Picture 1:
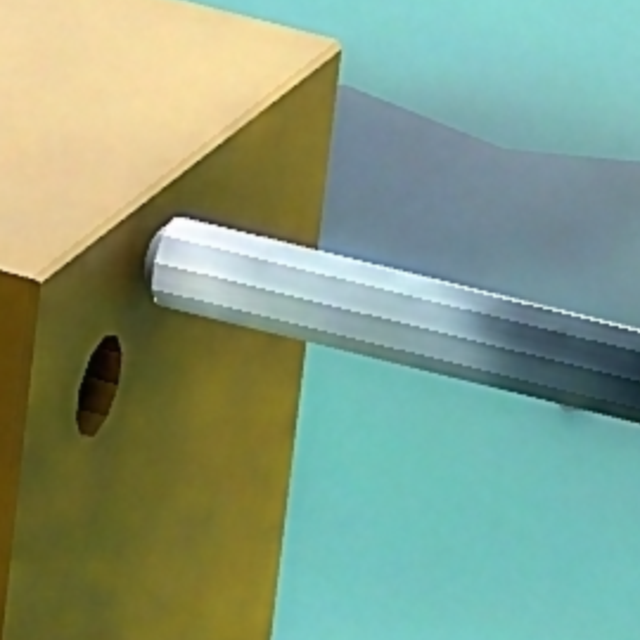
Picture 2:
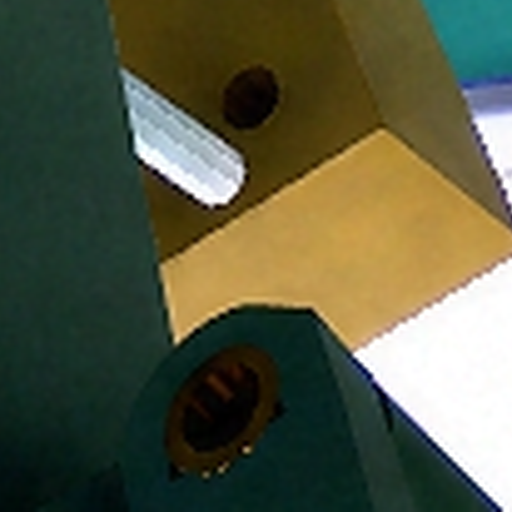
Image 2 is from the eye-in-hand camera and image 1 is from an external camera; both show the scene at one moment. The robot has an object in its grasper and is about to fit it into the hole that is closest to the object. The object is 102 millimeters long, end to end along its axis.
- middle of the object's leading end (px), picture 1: (155, 257)
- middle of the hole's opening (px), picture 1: (99, 386)
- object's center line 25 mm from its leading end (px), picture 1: (543, 352)
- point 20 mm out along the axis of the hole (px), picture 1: (409, 469)
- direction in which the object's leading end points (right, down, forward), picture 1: [-0.93, -0.23, 0.29]
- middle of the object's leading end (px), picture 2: (224, 180)
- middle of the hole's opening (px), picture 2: (249, 98)
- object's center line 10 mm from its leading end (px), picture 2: (166, 138)
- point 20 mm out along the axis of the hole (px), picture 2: (130, 6)
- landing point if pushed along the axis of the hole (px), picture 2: (229, 183)
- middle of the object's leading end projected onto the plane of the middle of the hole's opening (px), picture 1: (142, 254)
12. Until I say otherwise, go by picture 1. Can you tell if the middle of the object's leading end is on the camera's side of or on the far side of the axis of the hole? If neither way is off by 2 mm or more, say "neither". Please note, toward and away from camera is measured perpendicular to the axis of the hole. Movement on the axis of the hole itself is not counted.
neither
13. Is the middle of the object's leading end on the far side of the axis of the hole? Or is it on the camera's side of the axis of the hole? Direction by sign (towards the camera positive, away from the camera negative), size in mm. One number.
-1.4
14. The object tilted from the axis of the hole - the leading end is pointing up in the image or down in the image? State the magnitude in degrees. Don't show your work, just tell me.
down, 1°
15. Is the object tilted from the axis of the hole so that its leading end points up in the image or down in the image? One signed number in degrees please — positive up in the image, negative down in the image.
-1
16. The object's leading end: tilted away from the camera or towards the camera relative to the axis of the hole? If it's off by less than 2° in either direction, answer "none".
none
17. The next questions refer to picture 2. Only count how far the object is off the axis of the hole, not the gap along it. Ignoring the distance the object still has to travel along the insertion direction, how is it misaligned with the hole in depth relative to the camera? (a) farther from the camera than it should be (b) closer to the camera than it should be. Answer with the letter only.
b
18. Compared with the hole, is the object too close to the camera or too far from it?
Too close
